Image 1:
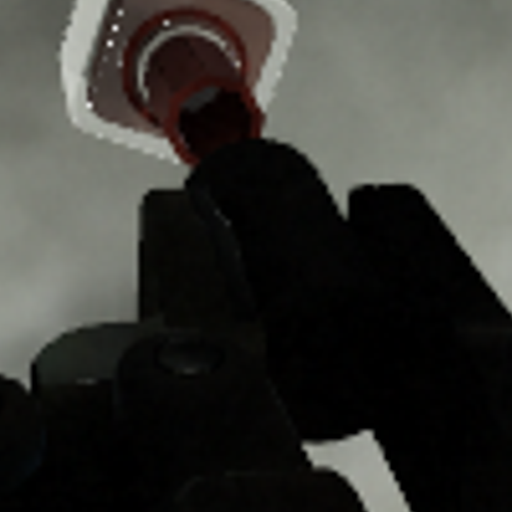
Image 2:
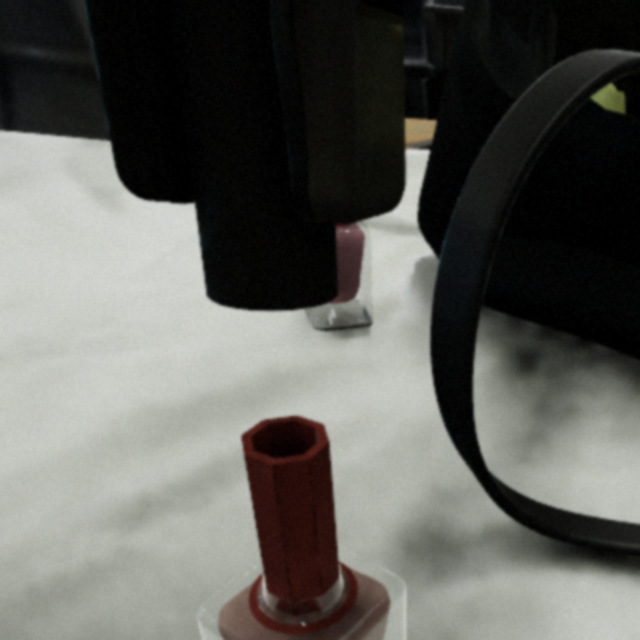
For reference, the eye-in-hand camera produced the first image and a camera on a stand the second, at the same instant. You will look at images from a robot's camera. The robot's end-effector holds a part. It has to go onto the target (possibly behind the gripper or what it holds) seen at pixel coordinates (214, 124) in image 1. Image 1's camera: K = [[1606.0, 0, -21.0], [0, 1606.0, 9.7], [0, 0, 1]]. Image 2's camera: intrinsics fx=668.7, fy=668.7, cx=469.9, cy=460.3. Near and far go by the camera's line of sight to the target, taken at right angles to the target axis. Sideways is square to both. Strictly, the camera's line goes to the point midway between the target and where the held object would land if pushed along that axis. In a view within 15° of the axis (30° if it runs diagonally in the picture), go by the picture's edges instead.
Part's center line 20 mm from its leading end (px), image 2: (260, 127)
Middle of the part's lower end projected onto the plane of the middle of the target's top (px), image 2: (288, 420)
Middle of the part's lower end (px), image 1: (251, 206)
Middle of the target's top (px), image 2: (285, 438)
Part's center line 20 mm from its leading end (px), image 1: (289, 291)
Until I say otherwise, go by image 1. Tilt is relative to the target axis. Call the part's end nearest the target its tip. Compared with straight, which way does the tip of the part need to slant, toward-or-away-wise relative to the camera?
Away from the camera
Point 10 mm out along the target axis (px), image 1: (226, 144)
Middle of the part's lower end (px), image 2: (274, 295)
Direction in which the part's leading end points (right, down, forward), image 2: [-0.05, 0.89, 0.46]
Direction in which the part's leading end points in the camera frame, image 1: [-0.03, -0.31, 0.95]
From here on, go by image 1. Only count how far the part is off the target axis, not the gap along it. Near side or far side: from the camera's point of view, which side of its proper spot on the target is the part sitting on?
Far side
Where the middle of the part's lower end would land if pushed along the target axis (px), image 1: (226, 160)
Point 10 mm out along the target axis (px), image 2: (277, 377)
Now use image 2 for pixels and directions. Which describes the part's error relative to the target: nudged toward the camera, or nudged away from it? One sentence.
It's nudged away from the camera.
